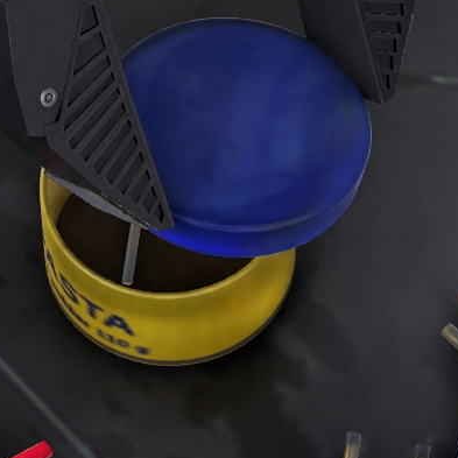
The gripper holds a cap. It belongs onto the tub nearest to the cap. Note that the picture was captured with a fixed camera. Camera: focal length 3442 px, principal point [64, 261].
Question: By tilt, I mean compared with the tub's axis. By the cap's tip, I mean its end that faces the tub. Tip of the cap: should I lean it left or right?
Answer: Right.
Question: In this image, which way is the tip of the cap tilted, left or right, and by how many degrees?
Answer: Left, 4 degrees
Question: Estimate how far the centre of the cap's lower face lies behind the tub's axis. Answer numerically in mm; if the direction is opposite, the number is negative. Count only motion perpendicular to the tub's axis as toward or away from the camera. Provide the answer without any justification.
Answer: 1.0
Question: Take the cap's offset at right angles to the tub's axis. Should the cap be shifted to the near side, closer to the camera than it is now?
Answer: Yes
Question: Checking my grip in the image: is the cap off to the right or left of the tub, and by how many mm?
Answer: Right, 16.4 mm
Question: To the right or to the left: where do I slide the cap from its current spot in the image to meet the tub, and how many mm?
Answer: To the left, 16.4 mm
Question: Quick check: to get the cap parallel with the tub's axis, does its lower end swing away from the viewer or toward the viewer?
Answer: away
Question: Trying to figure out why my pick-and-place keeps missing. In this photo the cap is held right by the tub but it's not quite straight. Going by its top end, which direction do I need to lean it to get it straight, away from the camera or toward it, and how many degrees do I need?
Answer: Toward the camera, 10°
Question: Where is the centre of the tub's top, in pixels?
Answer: [165, 184]
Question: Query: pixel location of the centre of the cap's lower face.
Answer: [229, 154]
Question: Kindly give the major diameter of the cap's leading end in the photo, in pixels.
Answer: 265 px
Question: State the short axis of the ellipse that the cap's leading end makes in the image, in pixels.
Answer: 205 px
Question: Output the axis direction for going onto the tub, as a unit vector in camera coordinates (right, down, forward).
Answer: [0.03, 0.46, 0.89]
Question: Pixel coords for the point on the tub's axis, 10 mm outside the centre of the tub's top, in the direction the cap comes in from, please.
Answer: [165, 166]
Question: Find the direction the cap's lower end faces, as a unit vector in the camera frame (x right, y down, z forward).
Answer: [-0.05, 0.60, 0.80]
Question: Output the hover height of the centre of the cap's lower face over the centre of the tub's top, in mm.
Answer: 14.8 mm
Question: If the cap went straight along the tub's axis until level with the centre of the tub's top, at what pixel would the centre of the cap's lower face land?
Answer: [229, 182]
